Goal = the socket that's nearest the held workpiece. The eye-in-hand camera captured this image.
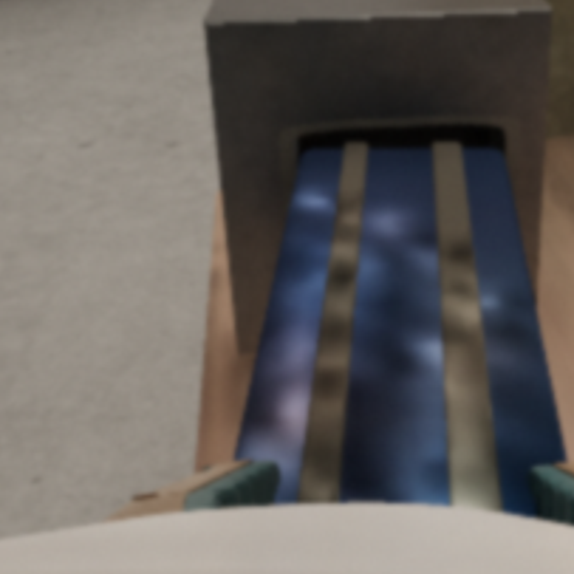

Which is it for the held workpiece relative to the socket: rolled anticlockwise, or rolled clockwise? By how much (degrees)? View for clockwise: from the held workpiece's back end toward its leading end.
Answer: 0°
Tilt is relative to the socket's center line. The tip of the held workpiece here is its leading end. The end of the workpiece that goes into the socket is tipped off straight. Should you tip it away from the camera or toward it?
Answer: away
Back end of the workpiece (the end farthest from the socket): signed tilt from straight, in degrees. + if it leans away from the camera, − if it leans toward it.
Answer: 3°
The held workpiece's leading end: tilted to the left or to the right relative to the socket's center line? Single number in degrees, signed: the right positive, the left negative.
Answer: 6
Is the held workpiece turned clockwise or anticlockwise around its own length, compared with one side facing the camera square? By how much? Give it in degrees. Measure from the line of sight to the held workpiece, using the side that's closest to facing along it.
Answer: 1° anticlockwise
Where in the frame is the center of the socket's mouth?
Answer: (401, 186)
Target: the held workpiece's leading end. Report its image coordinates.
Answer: (402, 193)
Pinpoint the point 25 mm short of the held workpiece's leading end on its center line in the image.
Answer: (402, 238)
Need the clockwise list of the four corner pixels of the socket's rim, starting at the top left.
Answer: (293, 131), (506, 121), (502, 237), (301, 247)
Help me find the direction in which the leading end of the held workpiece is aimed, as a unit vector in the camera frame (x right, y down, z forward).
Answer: [0.02, -0.48, 0.88]
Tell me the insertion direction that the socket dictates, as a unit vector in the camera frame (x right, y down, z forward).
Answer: [-0.07, -0.41, 0.91]
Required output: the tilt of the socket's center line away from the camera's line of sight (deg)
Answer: 24
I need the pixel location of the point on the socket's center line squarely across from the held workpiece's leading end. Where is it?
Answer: (402, 192)
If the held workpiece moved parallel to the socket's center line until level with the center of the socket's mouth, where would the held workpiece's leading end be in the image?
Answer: (401, 186)
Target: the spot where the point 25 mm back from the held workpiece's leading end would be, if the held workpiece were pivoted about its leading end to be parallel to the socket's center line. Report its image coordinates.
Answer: (411, 231)
